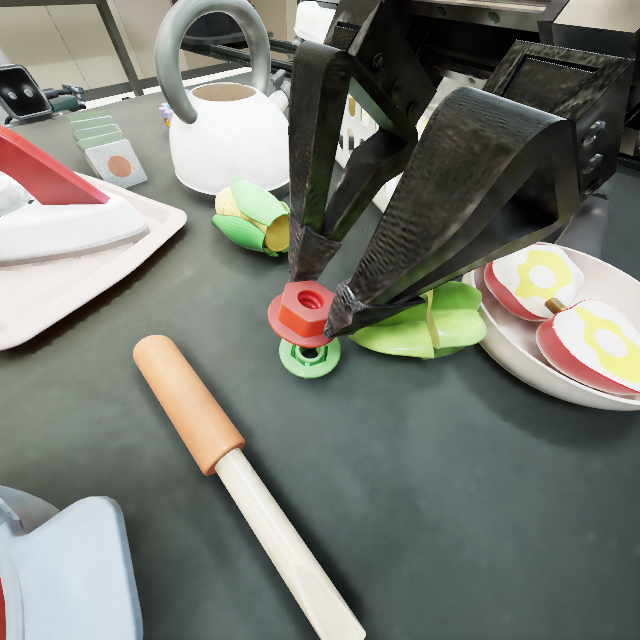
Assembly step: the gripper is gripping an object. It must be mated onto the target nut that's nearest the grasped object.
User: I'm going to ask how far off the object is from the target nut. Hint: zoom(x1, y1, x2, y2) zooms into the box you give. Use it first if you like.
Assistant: zoom(220, 260, 380, 420)
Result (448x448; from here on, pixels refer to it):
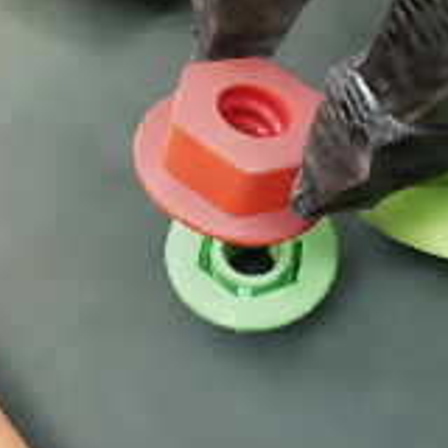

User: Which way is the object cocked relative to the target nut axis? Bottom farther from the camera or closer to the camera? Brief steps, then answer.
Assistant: Bottom at x=236, y=165
10 mm back along its center line: x=250, y=123
If it were straight, that would be at x=235, y=128
The difference has a component of 7.1 px farther from the camera
At about 4.97 px/mm, that's 7.1 / 4.97 = 1.4 mm
Its tail end leans asin(1.4 / 10) = 8° that way, so its bottom points closer to the camera
Final answer: Closer

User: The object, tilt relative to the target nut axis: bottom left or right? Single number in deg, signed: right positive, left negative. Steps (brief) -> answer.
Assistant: Bottom at x=236, y=165
10 mm back along its center line: x=250, y=123
If it were straight, that would be at x=235, y=128
The difference has a component of 14.9 px right
At about 6.32 px/mm, that's 14.9 / 6.32 = 2.4 mm
Its tail end leans asin(2.4 / 10) = 14° that way, so its bottom points left
Final answer: -14

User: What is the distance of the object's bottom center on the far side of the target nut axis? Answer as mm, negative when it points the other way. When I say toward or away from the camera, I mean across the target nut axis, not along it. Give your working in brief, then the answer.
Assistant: Bottom at x=236, y=165, target nut at x=252, y=245
Gap along the axis ≈ 26.3 mm
Pushed straight on, it lands at x=236, y=240
Its miss has a component of 5.2 px farther from the camera
Scale that way ≈ 4.41 px/mm
Offset = 5.2 / 4.41 = 1.2 mm
Final answer: 1.2
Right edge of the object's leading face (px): x=332, y=182
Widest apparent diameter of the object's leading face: 205 px
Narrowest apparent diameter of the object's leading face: 146 px
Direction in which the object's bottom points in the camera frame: [-0.28, 0.66, 0.70]
